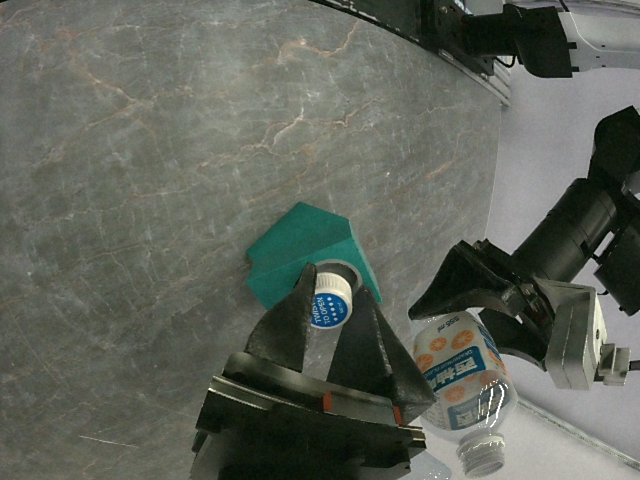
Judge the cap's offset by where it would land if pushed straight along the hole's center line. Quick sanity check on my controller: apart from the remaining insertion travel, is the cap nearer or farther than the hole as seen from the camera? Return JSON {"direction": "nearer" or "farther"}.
{"direction": "nearer"}
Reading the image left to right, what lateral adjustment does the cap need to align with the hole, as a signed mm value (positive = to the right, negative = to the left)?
+4 mm
